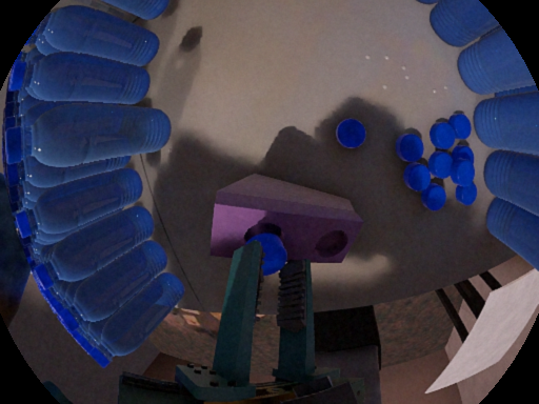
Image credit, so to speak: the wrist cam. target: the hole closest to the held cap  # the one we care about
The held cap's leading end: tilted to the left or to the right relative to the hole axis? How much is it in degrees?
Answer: 8° left
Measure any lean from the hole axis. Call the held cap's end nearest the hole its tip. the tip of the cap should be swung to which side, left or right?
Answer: right
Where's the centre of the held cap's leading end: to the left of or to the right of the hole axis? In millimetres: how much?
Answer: 1.8 mm left
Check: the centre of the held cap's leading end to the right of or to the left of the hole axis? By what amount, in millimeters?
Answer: 1.8 mm left
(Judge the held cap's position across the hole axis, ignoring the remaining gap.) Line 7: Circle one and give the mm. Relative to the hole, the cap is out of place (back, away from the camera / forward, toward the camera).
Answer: Back, away from the camera, 4.0 mm
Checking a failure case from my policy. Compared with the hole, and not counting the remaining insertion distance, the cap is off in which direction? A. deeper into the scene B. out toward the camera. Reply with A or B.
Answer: A
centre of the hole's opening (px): [263, 239]
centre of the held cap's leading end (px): [263, 249]
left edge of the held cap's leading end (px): [243, 254]
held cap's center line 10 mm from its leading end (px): [266, 258]
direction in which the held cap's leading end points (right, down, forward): [-0.27, -0.45, 0.85]
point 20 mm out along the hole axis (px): [267, 258]
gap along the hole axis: 6.2 mm
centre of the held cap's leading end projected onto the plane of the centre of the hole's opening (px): [262, 244]
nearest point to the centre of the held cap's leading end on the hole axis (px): [264, 245]
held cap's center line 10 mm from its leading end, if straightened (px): [264, 259]
